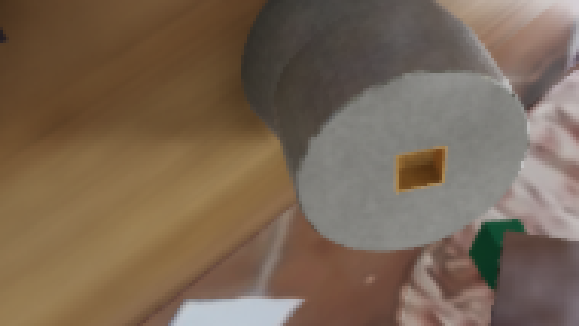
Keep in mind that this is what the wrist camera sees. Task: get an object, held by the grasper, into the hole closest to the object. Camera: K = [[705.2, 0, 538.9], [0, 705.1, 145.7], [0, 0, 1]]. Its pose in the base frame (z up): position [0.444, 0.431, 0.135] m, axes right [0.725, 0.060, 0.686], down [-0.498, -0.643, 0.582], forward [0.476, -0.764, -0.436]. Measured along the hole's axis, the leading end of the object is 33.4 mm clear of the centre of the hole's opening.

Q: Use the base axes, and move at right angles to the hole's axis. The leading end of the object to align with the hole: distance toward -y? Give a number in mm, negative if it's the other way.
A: 12.2
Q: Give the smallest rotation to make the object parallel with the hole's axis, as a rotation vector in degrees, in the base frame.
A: [1, -3, 1]
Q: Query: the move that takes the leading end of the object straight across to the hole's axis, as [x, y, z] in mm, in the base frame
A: [-5.0, -12.2, -0.4]
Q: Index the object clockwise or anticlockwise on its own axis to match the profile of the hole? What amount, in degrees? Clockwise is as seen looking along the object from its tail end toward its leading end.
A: Hard to tell from this view: probably between 5° clockwise and 25° anticlockwise. I'd look again from closer, or from another side.
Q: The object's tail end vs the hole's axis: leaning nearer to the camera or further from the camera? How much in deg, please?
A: Unclear from this view: probably between 25° nearer and 3° further. A closer look or another angle would help.
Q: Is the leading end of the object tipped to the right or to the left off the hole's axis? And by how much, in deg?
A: Can't tell exactly from this view: probably between 17° left and 11° right. A closer look or another angle would help.
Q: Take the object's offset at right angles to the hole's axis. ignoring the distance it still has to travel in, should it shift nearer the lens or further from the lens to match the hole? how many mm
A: further from the lens, 10.8 mm
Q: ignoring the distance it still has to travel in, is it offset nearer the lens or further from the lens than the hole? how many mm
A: nearer the lens, 10.8 mm
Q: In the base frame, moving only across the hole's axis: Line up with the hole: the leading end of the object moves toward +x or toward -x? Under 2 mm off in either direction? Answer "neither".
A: -x
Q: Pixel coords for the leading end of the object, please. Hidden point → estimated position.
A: [493, 236]
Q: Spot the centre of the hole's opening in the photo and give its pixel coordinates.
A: [420, 169]
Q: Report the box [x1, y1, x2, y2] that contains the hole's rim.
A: [397, 147, 444, 191]
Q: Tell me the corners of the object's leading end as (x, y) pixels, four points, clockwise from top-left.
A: [483, 221], [519, 219], [504, 249], [468, 252]
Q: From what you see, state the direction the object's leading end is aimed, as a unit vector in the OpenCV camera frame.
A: [-0.47, -0.61, 0.64]
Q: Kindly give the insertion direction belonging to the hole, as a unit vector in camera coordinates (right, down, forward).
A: [-0.42, -0.64, 0.64]
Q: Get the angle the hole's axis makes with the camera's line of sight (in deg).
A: 47
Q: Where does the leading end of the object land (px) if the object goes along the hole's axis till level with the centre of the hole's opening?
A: [436, 124]
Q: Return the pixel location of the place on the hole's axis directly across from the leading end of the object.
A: [472, 282]
